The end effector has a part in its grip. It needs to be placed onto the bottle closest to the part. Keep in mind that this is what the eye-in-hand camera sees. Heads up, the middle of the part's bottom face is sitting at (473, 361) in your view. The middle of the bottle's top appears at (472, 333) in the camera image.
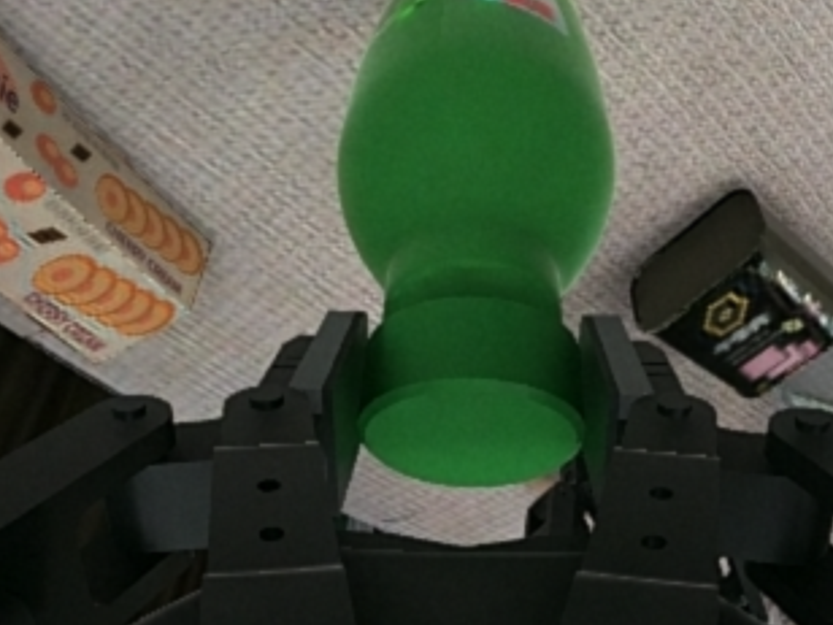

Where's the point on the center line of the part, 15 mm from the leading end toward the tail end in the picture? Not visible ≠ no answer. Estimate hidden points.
(471, 432)
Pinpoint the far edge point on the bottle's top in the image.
(470, 391)
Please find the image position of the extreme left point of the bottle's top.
(382, 330)
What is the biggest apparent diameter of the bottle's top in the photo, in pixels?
177 px
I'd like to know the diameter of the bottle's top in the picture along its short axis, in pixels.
123 px
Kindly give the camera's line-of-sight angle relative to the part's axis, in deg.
57 degrees
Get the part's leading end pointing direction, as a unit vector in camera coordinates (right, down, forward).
[0.02, -0.71, 0.71]
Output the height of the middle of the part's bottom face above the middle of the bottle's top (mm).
4 mm
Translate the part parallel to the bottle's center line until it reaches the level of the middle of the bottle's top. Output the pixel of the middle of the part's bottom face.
(473, 345)
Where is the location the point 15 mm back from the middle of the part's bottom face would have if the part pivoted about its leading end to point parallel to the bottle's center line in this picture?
(471, 424)
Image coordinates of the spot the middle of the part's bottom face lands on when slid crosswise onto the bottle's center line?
(471, 349)
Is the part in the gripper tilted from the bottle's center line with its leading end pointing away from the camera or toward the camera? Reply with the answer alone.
toward
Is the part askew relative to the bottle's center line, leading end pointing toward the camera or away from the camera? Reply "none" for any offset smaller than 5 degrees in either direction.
toward
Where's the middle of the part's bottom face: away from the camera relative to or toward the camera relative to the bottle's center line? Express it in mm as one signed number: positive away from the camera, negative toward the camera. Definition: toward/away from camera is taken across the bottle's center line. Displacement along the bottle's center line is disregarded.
3
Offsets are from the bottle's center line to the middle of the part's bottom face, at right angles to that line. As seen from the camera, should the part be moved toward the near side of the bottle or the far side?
near
